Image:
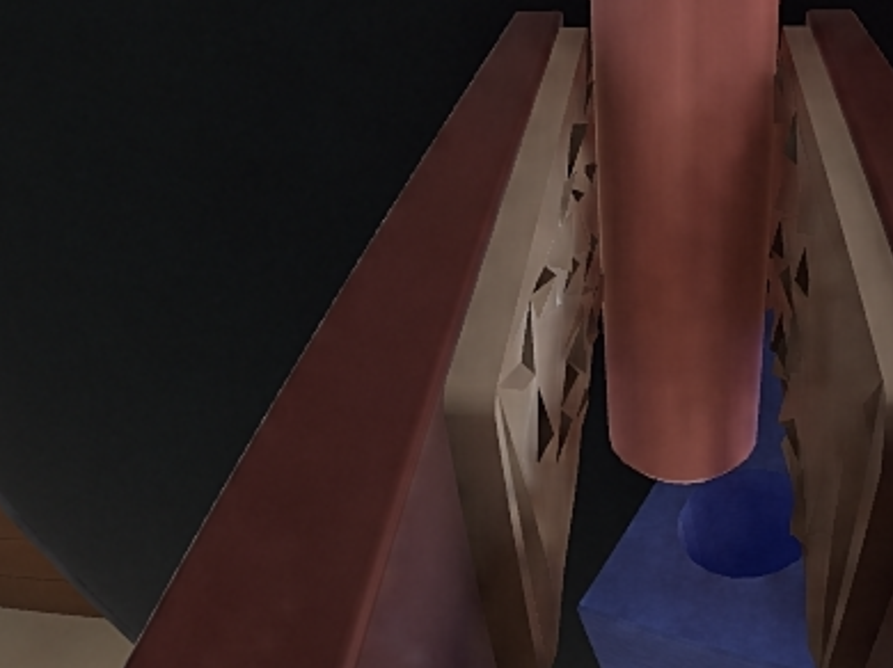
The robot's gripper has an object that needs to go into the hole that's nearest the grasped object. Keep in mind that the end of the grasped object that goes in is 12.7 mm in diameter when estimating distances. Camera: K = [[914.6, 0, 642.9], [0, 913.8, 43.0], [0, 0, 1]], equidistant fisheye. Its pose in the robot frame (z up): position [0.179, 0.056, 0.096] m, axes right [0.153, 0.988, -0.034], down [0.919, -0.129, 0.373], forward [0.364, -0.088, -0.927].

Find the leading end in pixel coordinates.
x=683, y=445
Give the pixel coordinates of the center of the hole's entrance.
x=748, y=521
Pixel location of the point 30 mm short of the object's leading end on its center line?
x=685, y=121
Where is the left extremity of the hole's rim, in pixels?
x=677, y=532
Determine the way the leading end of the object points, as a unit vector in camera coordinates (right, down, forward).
[0.01, 0.96, 0.26]
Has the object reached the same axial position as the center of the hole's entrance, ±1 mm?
no
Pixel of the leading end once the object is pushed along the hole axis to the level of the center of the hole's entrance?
x=702, y=544
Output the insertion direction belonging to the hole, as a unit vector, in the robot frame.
[1.00, 0.00, 0.00]
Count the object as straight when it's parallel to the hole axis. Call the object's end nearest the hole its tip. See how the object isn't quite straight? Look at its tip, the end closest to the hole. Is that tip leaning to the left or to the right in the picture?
Left
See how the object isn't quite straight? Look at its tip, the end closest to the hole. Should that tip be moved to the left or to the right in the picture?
Right
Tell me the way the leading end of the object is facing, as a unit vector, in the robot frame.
[0.98, -0.13, 0.12]
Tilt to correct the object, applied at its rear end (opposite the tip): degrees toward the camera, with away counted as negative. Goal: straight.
6°
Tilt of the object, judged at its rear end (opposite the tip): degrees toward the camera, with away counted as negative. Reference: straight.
-6°
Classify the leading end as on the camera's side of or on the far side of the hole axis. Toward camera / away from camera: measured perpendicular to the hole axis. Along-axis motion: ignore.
camera's side
